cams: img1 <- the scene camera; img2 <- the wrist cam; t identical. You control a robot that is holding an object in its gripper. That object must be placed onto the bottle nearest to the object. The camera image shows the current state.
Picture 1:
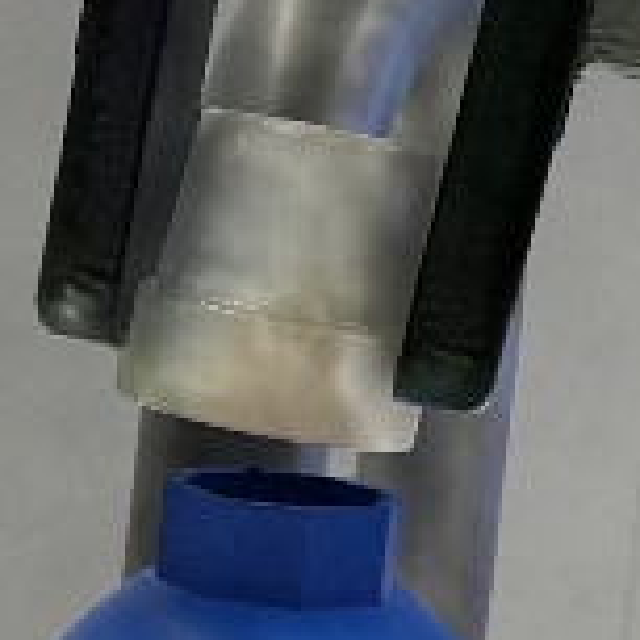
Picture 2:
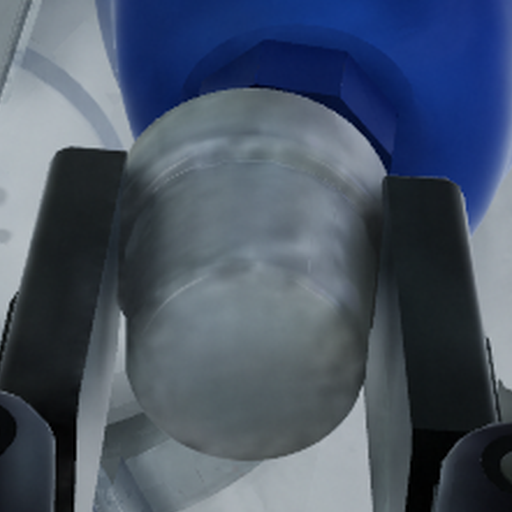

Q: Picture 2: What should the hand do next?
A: Swing the object's rear end 6° to the left, pivoting on its leading end. Shift the object 2.2 mm to the right. Then slide it straight on.
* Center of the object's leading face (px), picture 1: (261, 419)
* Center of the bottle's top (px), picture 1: (283, 486)
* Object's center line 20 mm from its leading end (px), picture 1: (313, 173)
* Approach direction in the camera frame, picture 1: [-0.08, 0.97, 0.24]
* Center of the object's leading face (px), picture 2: (252, 207)
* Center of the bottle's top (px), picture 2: (285, 176)
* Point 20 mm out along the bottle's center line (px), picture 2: (256, 307)
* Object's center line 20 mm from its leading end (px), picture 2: (248, 343)
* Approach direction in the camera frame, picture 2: [0.15, -0.41, 0.90]
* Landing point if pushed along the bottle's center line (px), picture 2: (260, 175)
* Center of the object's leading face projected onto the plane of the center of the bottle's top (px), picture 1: (255, 484)
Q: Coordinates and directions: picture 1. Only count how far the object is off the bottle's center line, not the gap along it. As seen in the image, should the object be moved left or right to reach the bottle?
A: Right
